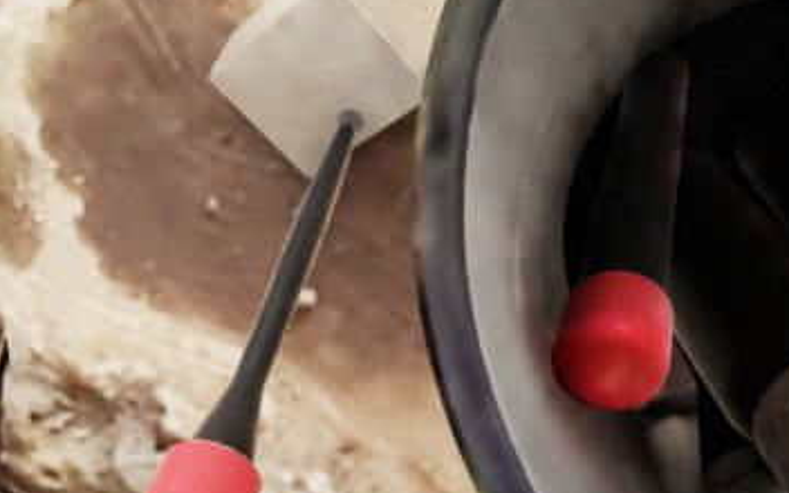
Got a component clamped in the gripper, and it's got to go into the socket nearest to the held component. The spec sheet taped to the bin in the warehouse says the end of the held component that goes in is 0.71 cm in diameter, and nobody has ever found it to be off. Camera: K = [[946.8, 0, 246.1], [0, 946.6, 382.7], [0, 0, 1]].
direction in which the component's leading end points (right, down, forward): [0.28, -0.72, 0.63]
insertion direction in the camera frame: [0.29, -0.74, 0.60]
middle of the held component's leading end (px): (348, 127)
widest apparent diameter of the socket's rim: 28 px
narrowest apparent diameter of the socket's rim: 23 px
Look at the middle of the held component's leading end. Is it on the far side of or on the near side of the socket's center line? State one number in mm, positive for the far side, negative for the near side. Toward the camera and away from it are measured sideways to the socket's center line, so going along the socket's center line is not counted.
1.7
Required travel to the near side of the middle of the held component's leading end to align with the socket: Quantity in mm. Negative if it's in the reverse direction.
1.7
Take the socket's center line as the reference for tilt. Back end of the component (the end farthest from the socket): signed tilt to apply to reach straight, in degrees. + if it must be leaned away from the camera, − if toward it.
2.2°
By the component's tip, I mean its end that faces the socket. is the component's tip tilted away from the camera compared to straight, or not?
yes
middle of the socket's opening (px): (350, 121)
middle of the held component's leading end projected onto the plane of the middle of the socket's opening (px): (348, 126)
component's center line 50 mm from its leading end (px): (304, 239)
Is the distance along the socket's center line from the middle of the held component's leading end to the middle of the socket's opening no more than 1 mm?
yes
